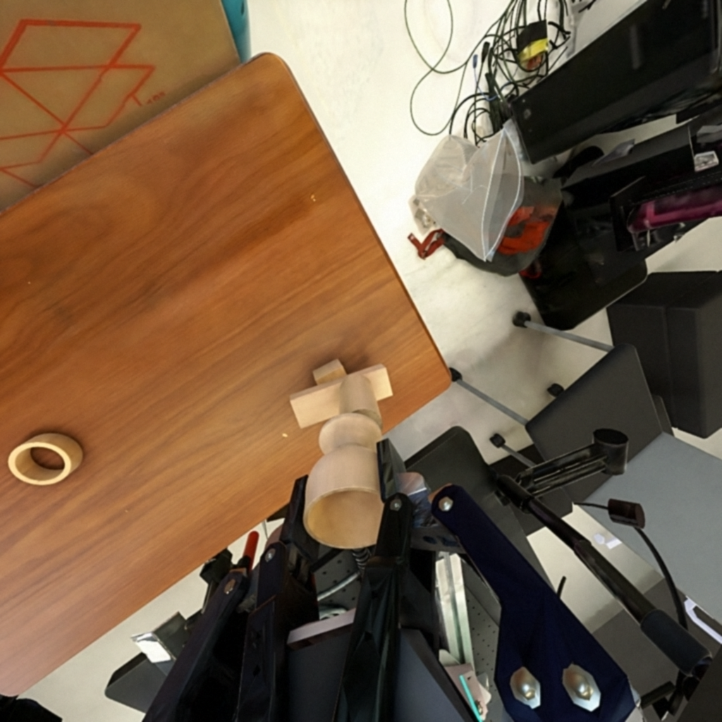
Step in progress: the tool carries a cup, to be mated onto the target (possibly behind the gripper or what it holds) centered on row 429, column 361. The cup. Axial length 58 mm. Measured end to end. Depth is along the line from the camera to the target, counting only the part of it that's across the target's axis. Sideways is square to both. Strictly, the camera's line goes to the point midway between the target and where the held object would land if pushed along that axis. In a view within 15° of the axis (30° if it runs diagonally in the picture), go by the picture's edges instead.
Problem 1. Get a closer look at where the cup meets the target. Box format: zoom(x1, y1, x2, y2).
zoom(240, 360, 440, 560)
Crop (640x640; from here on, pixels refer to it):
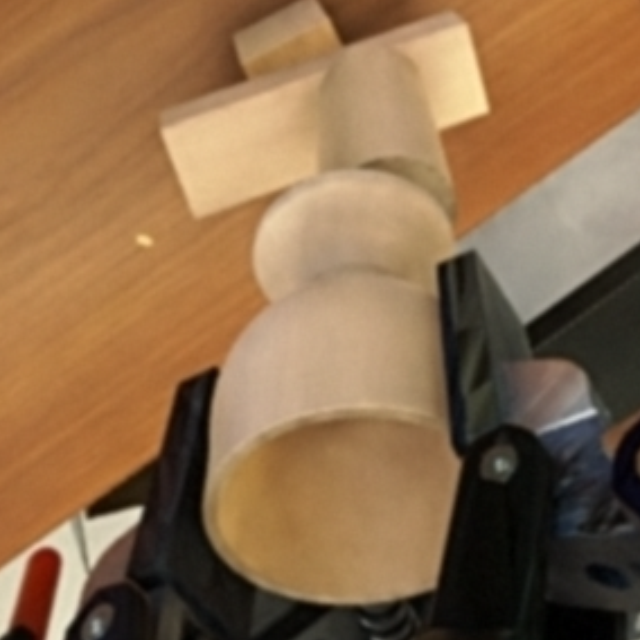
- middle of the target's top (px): x=389, y=222
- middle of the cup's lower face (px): x=354, y=246
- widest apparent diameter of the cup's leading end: 198 px
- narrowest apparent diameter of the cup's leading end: 151 px
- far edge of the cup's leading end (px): x=387, y=313
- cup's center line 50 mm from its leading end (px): x=359, y=468
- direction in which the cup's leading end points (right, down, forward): [-0.05, -0.44, 0.89]
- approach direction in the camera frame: [-0.24, -0.27, 0.93]
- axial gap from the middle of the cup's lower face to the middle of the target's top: 5.6 mm
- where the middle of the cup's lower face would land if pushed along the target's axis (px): x=349, y=232

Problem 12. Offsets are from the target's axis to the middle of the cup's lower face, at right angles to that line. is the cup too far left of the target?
yes

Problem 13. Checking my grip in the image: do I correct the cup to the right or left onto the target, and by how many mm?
Right, 8.8 mm

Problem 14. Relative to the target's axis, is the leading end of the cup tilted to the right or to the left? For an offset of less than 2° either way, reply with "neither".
right

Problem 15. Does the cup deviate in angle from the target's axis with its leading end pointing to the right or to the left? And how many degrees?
right, 14°

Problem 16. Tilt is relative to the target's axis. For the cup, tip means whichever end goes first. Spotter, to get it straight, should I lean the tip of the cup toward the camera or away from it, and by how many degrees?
Away from the camera, 6°
